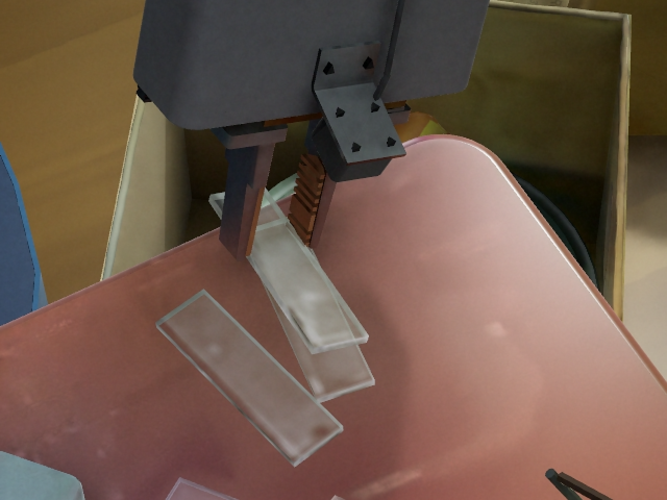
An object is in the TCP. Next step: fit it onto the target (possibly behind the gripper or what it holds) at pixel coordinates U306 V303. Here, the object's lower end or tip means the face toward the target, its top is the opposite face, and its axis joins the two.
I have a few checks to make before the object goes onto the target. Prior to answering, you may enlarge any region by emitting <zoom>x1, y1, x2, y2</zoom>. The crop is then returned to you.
<zoom>160, 140, 490, 470</zoom>
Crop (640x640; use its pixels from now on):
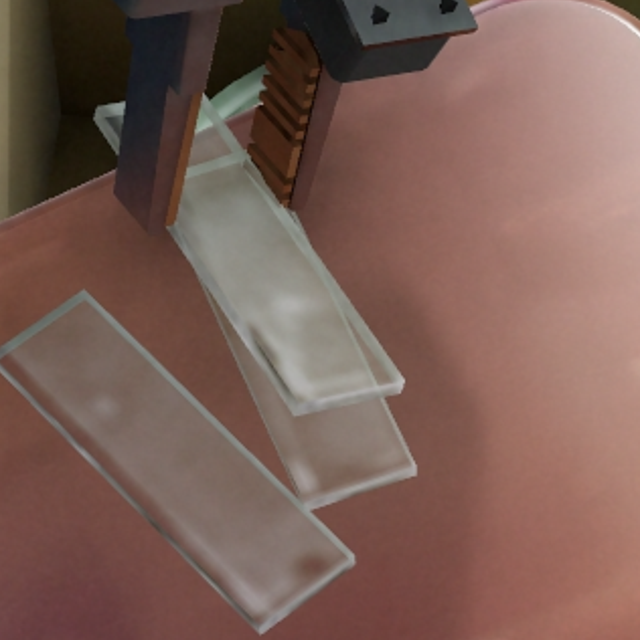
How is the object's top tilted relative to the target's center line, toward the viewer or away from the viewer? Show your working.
Lower end at [243, 253]
10 mm back along its center line: [255, 219]
If it were straight, that would be at [241, 225]
The difference has a component of 7.2 px away from the viewer
At about 3.83 px/mm, that's 7.2 / 3.83 = 1.9 mm
Its top leans asin(1.9 / 10) = 11° that way, so its lower end points toward the viewer
Answer: Away
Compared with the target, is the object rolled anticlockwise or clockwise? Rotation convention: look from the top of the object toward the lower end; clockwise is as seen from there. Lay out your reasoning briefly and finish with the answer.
Across its lower end, its midline runs from [190, 263] to [296, 243]
Matched to the target, that would run from [187, 258] to [299, 248]
So it's rolled about 7° anticlockwise
Answer: Anticlockwise
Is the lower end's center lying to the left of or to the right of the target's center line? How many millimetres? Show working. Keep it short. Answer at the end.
Lower end at [243, 253], target at [283, 318]
Gap along the axis ≈ 20.2 mm
Pushed straight on, it lands at [248, 308]
Its miss has a component of 33.9 px to the left
Scale that way ≈ 4.66 px/mm
Offset = 33.9 / 4.66 = 7.3 mm
Answer: 7.3 mm left
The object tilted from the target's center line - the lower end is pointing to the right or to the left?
Left
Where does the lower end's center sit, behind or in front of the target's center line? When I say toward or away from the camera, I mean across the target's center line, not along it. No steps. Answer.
Behind
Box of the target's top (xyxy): [154, 143, 418, 504]
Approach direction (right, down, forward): [0.03, 0.59, 0.81]
